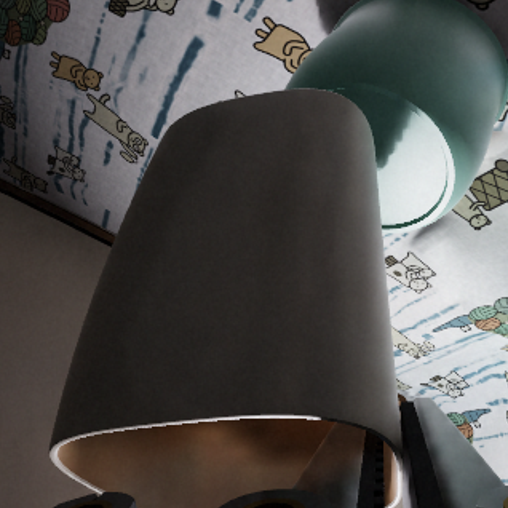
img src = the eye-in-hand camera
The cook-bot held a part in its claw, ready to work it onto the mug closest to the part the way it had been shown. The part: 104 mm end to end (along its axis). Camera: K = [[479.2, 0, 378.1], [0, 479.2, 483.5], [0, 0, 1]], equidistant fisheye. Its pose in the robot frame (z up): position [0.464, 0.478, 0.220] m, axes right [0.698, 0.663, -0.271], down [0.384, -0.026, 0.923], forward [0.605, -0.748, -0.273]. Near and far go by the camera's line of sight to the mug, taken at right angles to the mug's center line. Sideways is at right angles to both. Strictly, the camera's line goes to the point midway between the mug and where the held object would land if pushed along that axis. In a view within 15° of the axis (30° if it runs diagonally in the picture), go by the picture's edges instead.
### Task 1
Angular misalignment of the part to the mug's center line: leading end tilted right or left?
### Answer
Left
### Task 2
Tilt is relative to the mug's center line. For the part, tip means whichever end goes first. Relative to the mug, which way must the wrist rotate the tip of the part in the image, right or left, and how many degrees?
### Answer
Right, 15 degrees
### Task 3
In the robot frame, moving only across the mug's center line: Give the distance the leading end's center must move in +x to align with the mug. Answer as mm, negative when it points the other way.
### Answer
+22.2
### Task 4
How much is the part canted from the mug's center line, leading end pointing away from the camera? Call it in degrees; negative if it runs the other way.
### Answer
+9
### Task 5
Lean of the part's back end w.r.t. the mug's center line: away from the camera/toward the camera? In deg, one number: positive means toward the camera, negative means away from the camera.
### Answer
+9
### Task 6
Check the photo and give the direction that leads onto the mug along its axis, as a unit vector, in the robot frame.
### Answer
[0.00, 0.00, -1.00]
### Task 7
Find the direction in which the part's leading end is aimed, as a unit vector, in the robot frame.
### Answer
[-0.22, -0.22, -0.95]
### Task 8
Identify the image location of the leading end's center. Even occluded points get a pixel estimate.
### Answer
(273, 176)
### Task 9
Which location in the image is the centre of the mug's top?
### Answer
(362, 165)
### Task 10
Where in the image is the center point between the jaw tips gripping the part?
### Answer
(392, 445)
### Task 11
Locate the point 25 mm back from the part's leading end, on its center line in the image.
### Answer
(265, 225)
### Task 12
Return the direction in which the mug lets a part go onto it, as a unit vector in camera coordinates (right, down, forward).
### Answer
[0.27, -0.92, 0.27]
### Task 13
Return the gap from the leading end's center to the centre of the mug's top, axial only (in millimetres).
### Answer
22.1
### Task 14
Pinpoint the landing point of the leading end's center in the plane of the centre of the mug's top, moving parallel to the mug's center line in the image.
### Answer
(298, 141)
